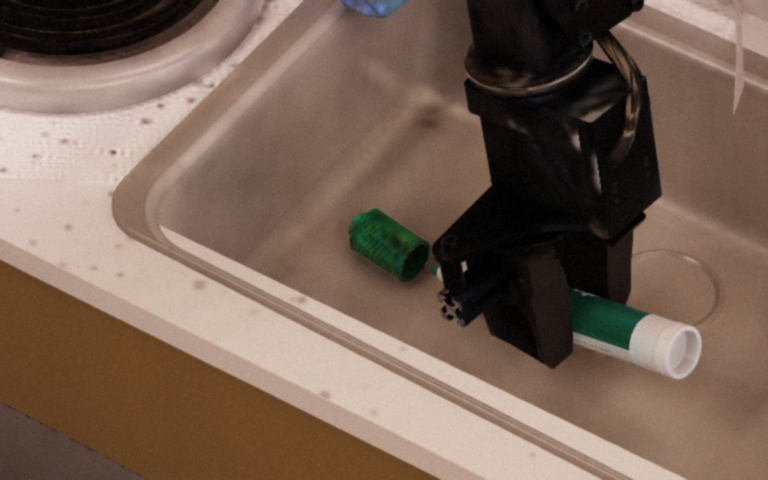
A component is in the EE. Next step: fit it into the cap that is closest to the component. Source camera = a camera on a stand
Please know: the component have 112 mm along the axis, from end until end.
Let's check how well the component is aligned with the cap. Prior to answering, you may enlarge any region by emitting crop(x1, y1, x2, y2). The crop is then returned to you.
crop(360, 210, 460, 310)
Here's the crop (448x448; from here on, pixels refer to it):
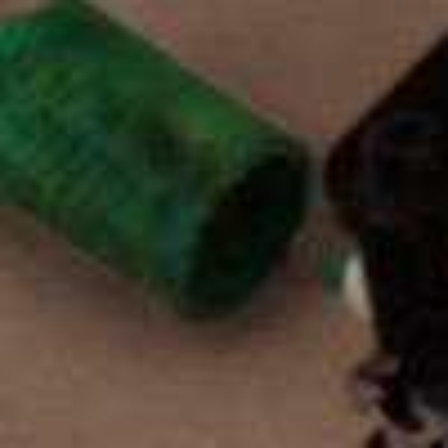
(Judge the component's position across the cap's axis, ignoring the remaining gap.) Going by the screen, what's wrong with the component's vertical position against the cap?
It's high
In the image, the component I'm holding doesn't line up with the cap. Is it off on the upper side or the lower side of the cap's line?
upper
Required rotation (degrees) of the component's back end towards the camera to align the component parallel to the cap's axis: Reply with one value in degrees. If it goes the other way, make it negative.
-16
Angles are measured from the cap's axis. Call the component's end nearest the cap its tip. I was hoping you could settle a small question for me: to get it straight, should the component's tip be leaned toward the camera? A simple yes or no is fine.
Yes
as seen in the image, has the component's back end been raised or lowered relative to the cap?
it's been raised.
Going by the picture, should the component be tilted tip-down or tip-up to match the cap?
tip-up
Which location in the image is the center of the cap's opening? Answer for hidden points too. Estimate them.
(246, 233)
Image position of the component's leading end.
(331, 266)
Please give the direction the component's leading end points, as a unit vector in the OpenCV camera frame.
[-0.70, -0.23, 0.67]
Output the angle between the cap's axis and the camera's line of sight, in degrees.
64°
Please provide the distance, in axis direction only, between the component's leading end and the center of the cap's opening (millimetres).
7 mm
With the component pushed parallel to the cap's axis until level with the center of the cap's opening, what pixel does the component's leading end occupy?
(262, 221)
